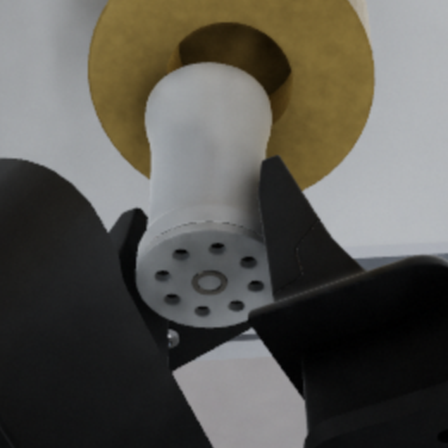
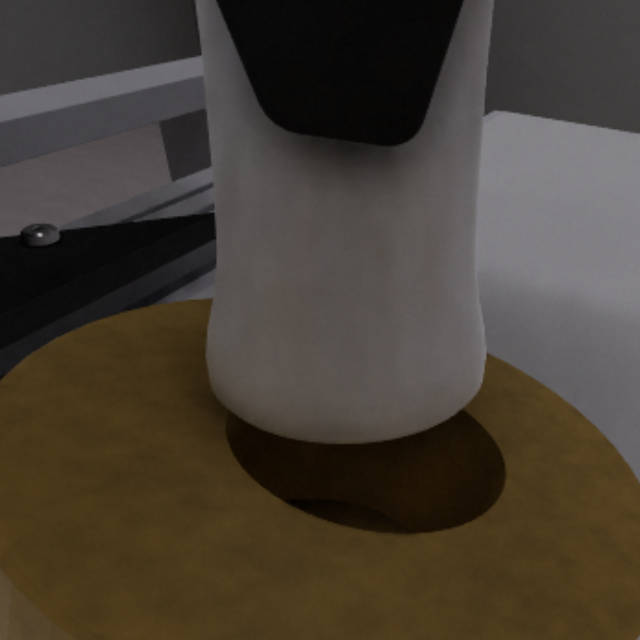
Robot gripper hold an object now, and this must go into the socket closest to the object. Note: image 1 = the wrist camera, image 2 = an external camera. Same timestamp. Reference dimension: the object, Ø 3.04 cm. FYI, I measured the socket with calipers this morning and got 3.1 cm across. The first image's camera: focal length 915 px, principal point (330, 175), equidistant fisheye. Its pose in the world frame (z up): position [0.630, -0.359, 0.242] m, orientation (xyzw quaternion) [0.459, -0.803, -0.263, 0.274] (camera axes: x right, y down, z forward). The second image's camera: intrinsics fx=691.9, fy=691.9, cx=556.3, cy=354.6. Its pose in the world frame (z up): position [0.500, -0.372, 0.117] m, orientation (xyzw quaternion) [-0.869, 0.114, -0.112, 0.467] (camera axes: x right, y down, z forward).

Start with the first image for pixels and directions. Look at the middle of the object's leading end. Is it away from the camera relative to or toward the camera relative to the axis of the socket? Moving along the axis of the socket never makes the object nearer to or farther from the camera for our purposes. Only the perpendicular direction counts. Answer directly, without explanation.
away
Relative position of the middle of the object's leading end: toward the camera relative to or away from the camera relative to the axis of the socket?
away
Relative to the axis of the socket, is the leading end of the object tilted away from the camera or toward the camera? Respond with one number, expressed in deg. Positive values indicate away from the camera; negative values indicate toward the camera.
-10.6
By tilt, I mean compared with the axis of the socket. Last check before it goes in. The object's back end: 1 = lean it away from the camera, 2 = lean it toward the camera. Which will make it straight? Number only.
2
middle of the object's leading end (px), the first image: (208, 110)
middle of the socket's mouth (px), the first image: (229, 82)
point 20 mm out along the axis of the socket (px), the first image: (220, 118)
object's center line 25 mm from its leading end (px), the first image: (208, 179)
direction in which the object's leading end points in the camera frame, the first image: [-0.10, -0.66, 0.74]
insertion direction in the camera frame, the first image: [0.00, -0.49, 0.87]
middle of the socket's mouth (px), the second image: (375, 438)
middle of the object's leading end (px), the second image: (353, 375)
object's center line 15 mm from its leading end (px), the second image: (352, 254)
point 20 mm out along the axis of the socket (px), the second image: (425, 279)
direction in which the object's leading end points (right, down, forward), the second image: [-0.13, 0.88, 0.45]
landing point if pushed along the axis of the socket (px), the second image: (346, 401)
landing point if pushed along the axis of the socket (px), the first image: (210, 104)
